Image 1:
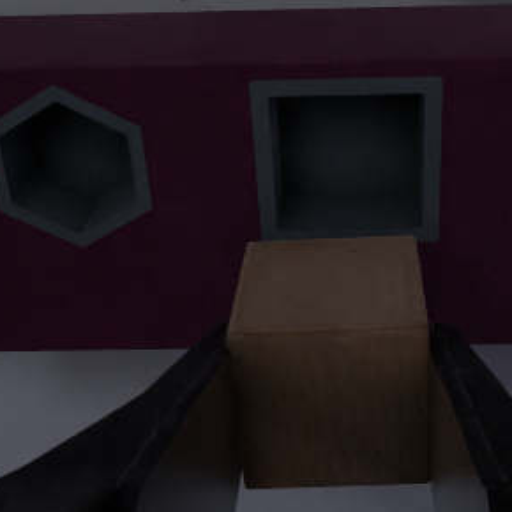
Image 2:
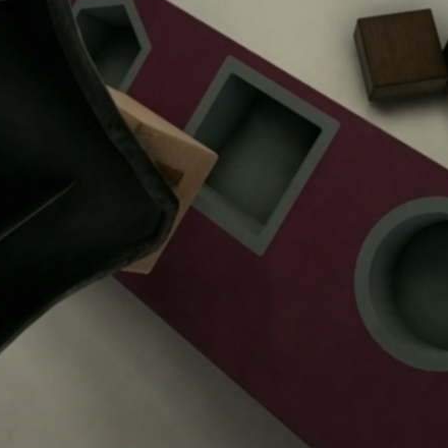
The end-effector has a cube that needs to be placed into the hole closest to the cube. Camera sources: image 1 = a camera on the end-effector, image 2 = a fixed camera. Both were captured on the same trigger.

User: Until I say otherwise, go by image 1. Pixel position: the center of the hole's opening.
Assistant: (347, 164)
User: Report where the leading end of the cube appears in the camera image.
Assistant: (335, 308)
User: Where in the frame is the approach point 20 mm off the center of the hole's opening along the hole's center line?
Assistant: (347, 211)
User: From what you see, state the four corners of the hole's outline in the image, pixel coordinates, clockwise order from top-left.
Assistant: (267, 96), (424, 93), (422, 228), (277, 230)
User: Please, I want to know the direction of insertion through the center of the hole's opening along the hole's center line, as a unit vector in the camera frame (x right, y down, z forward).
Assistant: [0.01, -0.45, 0.89]
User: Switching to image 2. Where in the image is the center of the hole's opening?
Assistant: (244, 152)
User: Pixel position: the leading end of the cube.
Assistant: (137, 181)
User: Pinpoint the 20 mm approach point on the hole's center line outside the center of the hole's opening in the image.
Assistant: (202, 137)
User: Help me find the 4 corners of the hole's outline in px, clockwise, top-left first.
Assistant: (231, 71), (323, 129), (257, 237), (171, 173)
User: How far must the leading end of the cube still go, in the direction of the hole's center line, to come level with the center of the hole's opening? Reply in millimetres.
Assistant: 30 mm
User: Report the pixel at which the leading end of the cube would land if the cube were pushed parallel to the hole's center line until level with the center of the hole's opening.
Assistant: (207, 198)
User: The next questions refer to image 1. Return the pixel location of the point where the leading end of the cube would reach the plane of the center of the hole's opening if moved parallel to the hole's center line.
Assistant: (338, 228)
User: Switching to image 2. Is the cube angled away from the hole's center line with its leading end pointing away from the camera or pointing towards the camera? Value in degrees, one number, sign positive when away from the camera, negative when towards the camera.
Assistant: 1
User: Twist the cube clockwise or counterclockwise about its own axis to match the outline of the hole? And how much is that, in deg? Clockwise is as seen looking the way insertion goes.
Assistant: 1° clockwise
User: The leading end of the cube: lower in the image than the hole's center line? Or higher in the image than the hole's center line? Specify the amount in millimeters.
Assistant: 14 mm lower
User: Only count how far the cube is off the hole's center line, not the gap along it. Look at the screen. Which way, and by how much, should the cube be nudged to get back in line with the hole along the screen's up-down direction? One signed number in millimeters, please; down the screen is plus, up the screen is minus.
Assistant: -14 mm
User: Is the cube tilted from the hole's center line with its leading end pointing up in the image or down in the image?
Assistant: down
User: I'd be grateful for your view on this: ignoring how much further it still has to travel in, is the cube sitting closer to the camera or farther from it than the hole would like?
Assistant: farther
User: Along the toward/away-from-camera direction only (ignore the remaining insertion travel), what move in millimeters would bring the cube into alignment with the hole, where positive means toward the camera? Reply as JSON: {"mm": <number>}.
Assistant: {"mm": 7}
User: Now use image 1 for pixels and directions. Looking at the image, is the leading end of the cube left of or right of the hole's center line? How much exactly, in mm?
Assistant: 2 mm left
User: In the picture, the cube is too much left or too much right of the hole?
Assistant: Too much left
